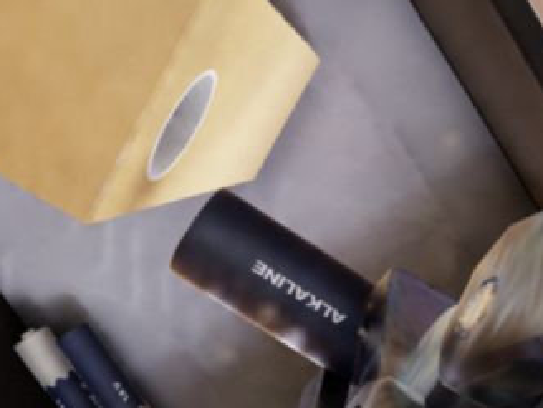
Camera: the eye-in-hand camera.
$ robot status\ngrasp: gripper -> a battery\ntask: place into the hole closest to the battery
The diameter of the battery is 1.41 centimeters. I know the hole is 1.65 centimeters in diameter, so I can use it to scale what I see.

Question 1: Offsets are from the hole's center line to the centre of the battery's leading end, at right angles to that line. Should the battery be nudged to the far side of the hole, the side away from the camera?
Yes

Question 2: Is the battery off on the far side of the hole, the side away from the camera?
No

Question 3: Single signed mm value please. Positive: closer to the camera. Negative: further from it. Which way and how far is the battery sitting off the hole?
2

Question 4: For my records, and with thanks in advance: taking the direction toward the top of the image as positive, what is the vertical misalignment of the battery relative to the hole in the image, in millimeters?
-12 mm

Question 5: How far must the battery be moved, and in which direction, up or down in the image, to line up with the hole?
12 mm up

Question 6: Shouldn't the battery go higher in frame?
Yes

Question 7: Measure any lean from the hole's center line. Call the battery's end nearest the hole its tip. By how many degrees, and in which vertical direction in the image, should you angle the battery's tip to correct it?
2.3° down

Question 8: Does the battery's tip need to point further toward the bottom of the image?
Yes

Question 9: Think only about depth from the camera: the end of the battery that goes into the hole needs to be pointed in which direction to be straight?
Away from the camera

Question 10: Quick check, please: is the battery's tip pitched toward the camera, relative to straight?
Yes

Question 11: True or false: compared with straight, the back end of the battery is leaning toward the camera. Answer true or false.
false
